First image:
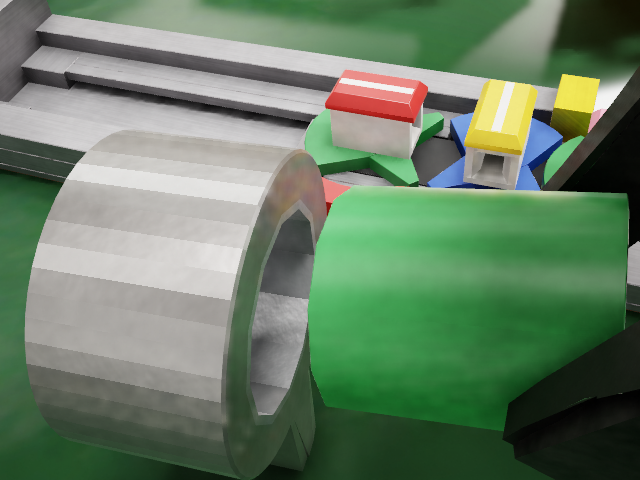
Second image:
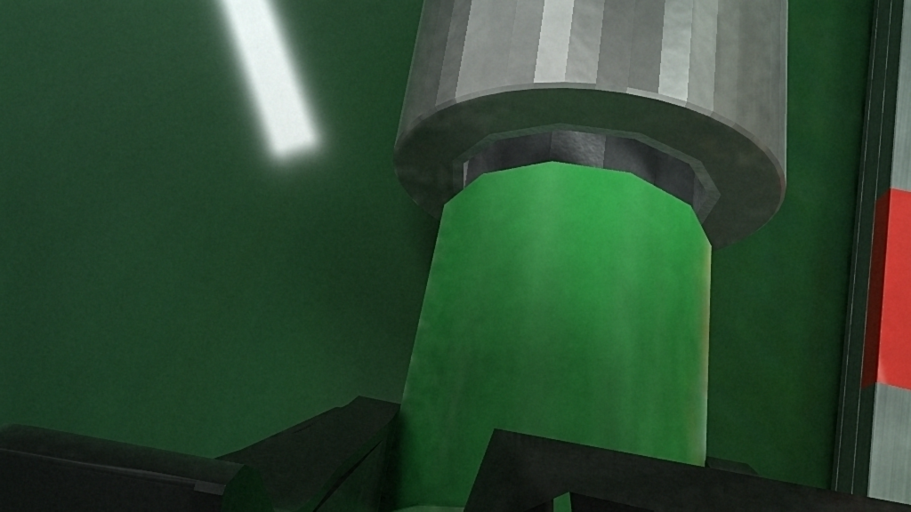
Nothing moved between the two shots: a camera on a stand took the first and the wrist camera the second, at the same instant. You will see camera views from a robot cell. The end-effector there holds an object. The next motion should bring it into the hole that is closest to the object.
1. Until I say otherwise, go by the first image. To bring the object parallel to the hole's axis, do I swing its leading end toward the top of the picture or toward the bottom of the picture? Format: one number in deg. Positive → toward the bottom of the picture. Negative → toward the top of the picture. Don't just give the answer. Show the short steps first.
Leading end at (347,297)
50 mm back along its center line: (597,318)
If it were straight, that would be at (593,336)
The difference has a component of 17.8 px toward the top of the picture
At about 5.17 px/mm, that's 17.8 / 5.17 = 3.4 mm
Its back end leans asin(3.4 / 50) = 4° that way, so its leading end points toward the bottom of the picture
Final answer: -4

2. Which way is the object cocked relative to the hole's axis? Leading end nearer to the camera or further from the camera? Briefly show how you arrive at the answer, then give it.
If it were straight, the object would be seen about 80° from end-on
It's seen about 72° from end-on
Its back end leans 80 - 72 = 8° nearer to the camera, so its leading end points further from the camera
Final answer: further

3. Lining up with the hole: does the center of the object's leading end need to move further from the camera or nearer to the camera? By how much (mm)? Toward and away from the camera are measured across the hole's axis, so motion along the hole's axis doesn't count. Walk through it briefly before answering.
The first image: leading end at (347,297), hole at (285,312)
The second image: leading end at (571,242), hole at (580,193)
Let g be the gap along the axis, d the offset away from the first image's camera, and s the offset downward in the first image
s ≈ -5.6 mm
In the first image it looks 12.5 mm out along the axis: 0.97 g + 0.26 d = 12.5
In the second image it looks -0.7 mm across the axis (right is positive): 0.51 d - 0.86 s = -0.7
Solving: g = 15.8 mm, d = -10.8 mm
Final answer: 10.8 mm further

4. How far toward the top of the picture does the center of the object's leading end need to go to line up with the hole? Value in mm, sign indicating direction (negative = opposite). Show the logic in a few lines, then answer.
Leading end at (347,297), hole at (285,312)
Gap along the axis ≈ 15.8 mm
Pushed straight in, it lands at (277,285)
Its miss has a component of 25.2 px toward the top of the picture
Scale that way ≈ 4.47 px/mm
Offset = 25.2 / 4.47 = 5.6 mm
Final answer: -5.6
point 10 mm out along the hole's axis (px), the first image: (327,319)
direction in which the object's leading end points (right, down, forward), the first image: [-0.93, -0.05, 0.35]
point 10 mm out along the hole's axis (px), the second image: (575,239)
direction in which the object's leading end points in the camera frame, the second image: [0.17, -0.85, 0.49]
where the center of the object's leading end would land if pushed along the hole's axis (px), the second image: (580,164)
